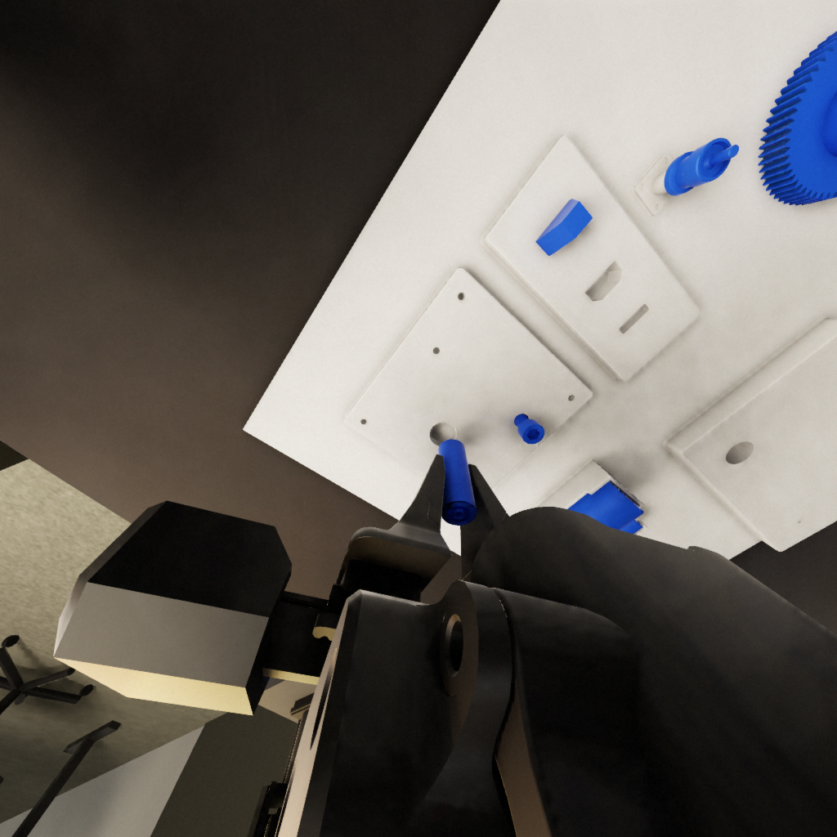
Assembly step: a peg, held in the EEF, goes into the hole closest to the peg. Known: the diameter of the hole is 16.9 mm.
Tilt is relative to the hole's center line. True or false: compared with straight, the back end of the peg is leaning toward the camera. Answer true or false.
false

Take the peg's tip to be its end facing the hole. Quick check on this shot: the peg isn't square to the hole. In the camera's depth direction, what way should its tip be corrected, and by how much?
Away from the camera, 5°

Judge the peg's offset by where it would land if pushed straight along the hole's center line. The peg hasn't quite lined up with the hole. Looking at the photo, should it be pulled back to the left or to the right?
It should be pulled back to the left.

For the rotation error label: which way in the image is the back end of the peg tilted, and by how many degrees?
Left, 5°

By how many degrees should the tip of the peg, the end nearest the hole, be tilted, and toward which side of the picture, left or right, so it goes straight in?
5° to the left

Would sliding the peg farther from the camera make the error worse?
Yes

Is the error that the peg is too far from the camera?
Yes

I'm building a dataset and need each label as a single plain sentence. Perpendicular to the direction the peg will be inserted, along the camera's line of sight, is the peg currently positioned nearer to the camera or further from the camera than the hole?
It is positioned further from the camera.
